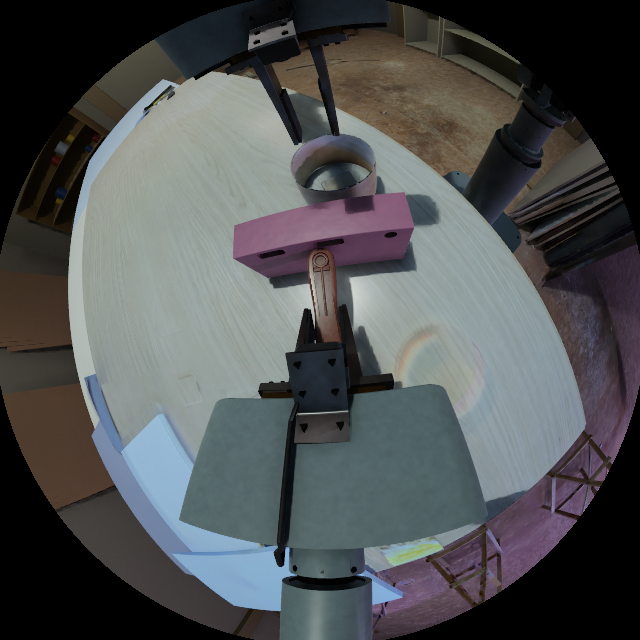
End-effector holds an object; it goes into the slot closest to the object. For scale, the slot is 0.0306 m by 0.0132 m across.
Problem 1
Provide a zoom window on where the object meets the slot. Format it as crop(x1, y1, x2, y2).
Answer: crop(270, 220, 400, 350)
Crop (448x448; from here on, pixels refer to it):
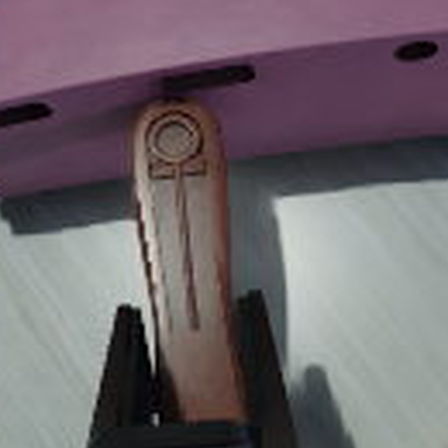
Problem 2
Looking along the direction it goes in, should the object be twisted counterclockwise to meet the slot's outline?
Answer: Yes.
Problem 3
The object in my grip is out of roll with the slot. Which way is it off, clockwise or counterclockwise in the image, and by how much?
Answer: Clockwise, by 7°.
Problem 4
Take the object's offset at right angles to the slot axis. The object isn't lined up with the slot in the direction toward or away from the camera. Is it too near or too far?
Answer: Too far
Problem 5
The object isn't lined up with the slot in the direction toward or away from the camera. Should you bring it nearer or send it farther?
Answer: Nearer
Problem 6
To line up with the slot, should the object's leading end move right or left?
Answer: Right
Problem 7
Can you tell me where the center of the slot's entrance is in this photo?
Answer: (202, 80)
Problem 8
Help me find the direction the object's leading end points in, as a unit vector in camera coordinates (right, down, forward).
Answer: [-0.09, -0.99, 0.10]
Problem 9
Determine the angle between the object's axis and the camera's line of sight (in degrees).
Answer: 66
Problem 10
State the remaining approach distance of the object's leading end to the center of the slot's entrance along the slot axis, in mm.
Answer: 0.2 mm
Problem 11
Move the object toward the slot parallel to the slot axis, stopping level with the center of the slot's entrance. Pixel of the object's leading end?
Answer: (171, 100)
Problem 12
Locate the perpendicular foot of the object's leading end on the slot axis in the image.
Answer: (202, 80)
